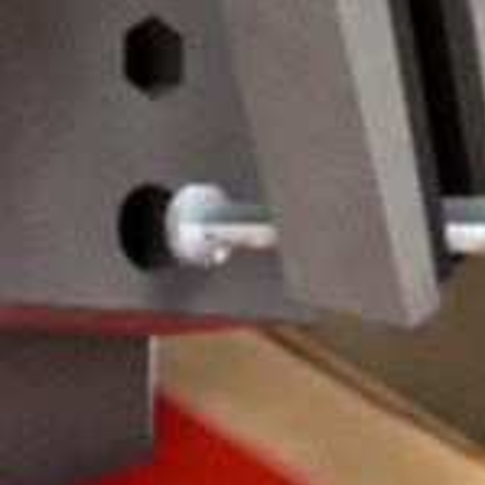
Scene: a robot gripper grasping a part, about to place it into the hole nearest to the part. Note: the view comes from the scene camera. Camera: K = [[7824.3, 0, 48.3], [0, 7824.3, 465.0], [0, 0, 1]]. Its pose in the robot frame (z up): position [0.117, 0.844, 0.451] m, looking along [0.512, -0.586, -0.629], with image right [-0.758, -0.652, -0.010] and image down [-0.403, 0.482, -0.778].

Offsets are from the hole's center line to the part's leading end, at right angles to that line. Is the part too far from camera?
Yes

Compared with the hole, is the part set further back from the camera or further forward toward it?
Further back

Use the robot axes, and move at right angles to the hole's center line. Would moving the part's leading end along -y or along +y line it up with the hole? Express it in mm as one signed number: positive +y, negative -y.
4

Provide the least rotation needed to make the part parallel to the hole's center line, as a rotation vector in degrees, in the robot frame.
[-1, 5, -2]

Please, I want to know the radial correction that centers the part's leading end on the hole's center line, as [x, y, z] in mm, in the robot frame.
[1.0, 3.8, 1.5]

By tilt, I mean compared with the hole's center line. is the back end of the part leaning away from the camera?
yes

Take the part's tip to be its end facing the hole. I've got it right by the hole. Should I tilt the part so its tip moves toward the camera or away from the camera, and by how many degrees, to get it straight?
Tip away from the camera, 4°

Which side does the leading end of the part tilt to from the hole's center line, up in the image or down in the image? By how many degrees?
Up, 4°

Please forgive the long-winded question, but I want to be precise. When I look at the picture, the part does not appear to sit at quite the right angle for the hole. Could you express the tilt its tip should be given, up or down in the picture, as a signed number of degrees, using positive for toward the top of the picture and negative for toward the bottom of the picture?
-4°

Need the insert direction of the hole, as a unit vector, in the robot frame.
[0.86, -0.03, -0.51]
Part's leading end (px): (191, 226)
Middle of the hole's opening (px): (152, 228)
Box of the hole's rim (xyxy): [117, 183, 187, 272]
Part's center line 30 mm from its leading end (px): (439, 227)
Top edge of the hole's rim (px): (148, 182)
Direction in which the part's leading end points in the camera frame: [-0.68, -0.02, 0.73]
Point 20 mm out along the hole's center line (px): (302, 215)
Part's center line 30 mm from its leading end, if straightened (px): (420, 206)
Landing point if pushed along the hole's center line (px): (189, 226)
